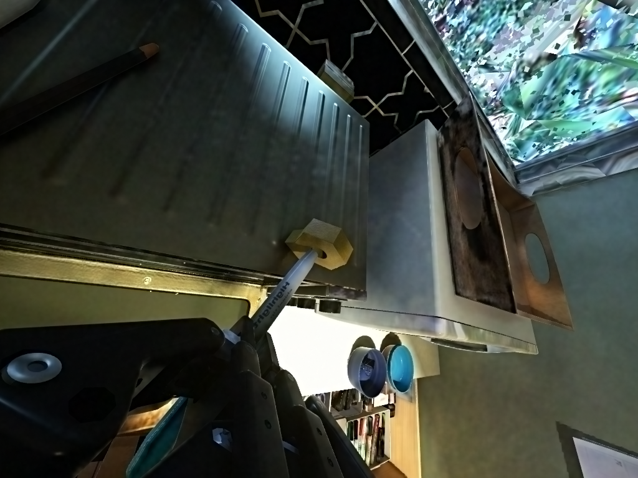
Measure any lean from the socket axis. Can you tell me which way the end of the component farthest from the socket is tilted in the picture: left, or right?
Left

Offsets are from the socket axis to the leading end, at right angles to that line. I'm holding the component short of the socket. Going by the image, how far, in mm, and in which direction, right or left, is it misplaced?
4 mm, left
